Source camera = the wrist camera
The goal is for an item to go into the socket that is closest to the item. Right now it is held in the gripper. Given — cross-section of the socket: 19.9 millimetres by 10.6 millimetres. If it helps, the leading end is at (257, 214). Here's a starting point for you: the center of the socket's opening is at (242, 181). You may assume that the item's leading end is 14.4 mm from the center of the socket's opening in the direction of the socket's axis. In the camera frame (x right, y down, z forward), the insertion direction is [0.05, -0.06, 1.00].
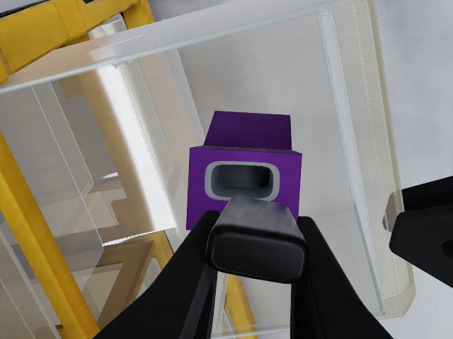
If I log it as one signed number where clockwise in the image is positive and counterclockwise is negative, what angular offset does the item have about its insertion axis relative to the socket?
7.4°
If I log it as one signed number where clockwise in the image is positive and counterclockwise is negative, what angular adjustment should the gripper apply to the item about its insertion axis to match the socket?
-7.4°
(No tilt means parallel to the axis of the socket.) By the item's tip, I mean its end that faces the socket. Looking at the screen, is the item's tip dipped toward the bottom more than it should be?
Yes
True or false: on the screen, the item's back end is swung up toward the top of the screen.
True
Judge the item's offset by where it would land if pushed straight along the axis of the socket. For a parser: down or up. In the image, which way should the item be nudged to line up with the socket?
up
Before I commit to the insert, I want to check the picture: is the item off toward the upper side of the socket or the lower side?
It's off toward the lower side in the picture.
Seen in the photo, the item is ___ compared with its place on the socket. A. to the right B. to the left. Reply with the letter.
A
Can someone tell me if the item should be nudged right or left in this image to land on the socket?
It should be nudged left.
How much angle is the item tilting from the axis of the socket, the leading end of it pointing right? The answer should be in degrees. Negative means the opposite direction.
0.6
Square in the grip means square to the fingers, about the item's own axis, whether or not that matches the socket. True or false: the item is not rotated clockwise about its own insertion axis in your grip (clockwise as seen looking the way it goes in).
False
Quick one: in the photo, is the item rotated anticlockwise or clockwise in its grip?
It's rotated clockwise in its grip.
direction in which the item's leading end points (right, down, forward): [0.06, -0.04, 1.00]
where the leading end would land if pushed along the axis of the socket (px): (257, 207)
